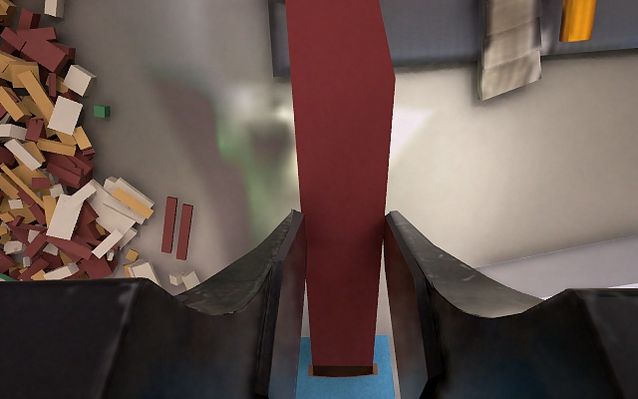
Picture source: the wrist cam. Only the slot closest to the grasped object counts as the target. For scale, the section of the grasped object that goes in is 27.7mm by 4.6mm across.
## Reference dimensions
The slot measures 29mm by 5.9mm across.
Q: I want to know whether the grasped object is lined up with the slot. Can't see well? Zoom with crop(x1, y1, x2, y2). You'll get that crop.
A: crop(160, 139, 420, 399)
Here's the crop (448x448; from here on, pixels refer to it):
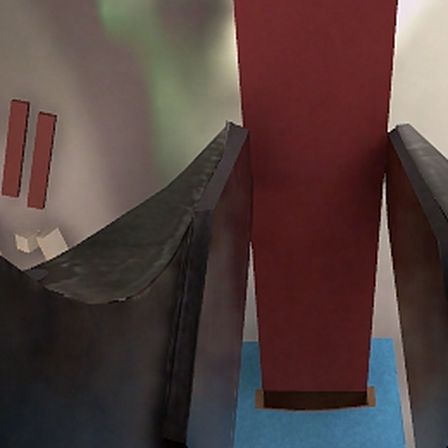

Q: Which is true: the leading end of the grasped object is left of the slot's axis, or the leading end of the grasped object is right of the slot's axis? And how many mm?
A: 0.0 mm

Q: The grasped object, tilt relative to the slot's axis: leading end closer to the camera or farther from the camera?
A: Closer

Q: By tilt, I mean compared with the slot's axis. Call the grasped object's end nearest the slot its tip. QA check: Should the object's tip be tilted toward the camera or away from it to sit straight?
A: The tip should be tilted 7° away from the camera.

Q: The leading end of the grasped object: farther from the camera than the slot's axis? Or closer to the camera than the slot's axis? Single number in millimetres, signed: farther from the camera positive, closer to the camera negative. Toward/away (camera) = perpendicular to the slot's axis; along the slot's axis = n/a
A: -2.1

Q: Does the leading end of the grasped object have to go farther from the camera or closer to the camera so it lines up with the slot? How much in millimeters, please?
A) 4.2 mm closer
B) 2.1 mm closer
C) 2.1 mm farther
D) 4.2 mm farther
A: C

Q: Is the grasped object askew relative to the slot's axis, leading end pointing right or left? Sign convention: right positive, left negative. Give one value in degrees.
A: -1

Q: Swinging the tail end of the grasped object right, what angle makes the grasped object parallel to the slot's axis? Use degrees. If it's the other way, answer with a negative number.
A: -1
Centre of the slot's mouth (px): (315, 399)
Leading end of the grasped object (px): (314, 384)
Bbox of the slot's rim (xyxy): [262, 388, 367, 410]
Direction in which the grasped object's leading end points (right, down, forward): [0.04, 0.81, 0.59]
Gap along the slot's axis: 13.0 mm
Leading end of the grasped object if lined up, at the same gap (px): (314, 377)
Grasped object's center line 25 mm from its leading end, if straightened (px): (312, 335)
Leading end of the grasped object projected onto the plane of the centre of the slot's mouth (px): (315, 406)
